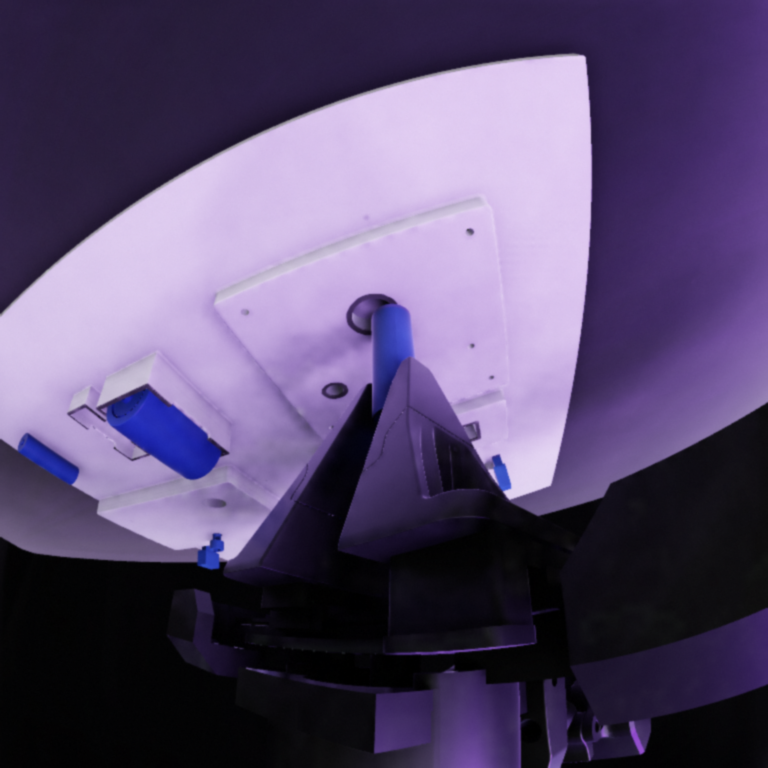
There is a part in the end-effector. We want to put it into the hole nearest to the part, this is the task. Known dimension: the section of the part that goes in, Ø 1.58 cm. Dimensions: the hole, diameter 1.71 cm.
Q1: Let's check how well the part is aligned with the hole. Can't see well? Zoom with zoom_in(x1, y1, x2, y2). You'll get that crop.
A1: zoom_in(340, 270, 460, 390)
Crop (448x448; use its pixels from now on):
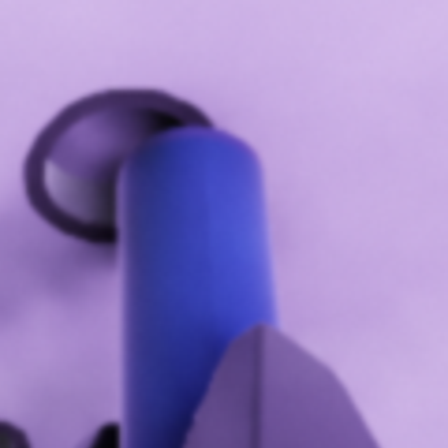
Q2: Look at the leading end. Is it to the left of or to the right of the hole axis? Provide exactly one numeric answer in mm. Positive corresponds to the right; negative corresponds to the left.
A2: 7
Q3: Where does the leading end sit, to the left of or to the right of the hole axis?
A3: right
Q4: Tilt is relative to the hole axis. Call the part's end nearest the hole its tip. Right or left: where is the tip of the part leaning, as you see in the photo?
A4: right
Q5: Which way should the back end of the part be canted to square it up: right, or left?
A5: It should be canted right.
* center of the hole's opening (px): (123, 169)
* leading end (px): (191, 179)
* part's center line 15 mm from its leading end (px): (198, 278)
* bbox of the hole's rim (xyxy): [44, 106, 201, 227]
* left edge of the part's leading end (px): (119, 191)
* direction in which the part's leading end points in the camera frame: [-0.03, -0.78, 0.63]
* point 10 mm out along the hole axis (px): (136, 230)
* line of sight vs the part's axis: 41 degrees
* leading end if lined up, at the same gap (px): (127, 188)
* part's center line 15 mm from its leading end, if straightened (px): (217, 276)
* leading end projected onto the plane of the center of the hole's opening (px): (186, 160)
